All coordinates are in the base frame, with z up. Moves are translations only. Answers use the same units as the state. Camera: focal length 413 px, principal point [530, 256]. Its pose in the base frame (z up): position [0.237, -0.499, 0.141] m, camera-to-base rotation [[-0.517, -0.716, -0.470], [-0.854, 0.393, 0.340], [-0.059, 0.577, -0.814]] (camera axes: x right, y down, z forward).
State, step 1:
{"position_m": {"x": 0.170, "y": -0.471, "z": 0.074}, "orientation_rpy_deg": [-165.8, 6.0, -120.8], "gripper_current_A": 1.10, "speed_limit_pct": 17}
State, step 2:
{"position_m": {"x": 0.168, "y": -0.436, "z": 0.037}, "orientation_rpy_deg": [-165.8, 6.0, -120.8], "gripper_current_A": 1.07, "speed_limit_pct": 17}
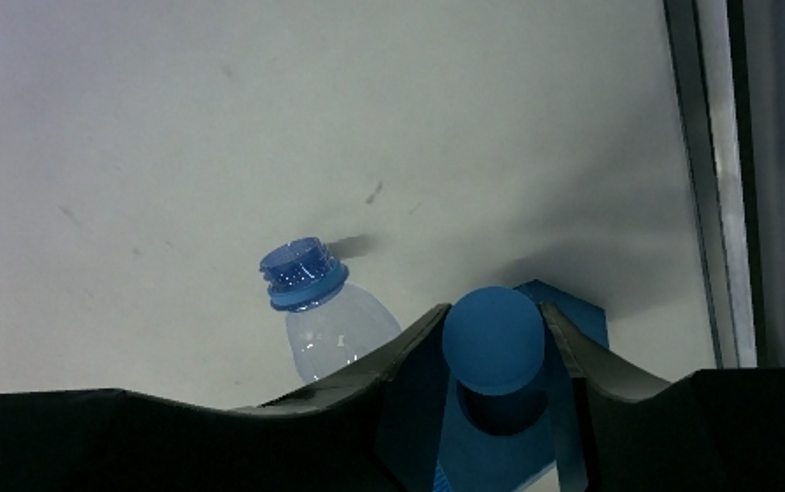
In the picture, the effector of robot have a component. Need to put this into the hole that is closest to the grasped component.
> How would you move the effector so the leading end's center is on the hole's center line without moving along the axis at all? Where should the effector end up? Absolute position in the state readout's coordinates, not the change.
{"x": 0.165, "y": -0.431, "z": 0.044}

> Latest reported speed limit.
17%

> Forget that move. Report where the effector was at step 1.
{"x": 0.170, "y": -0.471, "z": 0.074}

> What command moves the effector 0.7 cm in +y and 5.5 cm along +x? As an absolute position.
{"x": 0.223, "y": -0.429, "z": 0.037}
